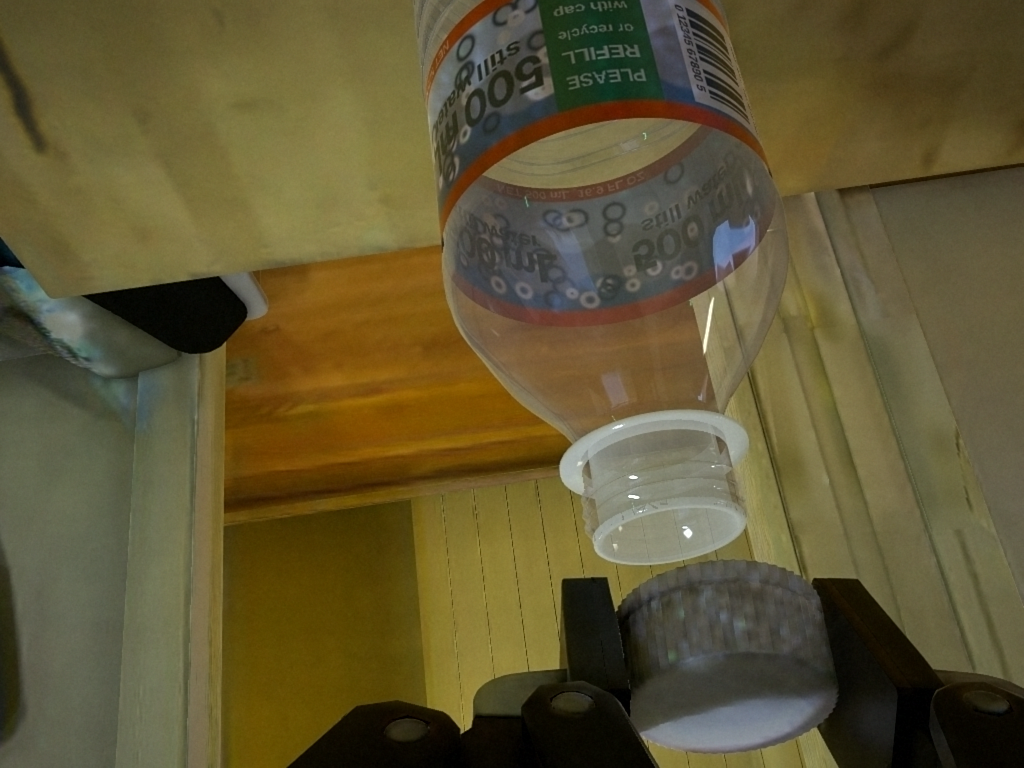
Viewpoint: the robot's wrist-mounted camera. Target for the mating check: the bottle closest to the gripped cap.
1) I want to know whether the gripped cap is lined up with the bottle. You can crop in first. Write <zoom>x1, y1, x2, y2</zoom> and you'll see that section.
<zoom>500, 358, 910, 768</zoom>
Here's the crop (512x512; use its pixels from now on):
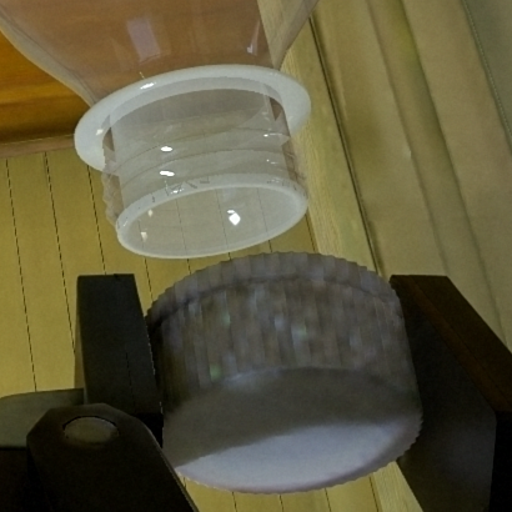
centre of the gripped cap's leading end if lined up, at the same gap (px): [237, 348]
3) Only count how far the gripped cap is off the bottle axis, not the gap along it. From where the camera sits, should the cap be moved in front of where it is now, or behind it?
behind
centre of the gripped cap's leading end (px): [269, 323]
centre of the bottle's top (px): [212, 223]
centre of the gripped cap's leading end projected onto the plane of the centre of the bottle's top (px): [241, 193]
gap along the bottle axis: 16.7 mm
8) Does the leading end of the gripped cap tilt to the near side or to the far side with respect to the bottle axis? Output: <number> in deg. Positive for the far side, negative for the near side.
15
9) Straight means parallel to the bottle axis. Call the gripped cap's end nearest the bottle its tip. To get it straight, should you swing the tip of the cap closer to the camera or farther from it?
closer
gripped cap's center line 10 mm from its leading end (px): [281, 399]
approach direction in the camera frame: [-0.11, -0.86, 0.50]
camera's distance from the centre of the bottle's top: 18.1 cm
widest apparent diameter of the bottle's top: 193 px
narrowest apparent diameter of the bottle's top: 68 px
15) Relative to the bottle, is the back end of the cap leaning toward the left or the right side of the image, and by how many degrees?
Toward the left side, 3 degrees
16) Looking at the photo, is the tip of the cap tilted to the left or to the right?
To the right.
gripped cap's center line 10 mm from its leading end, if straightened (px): [287, 407]
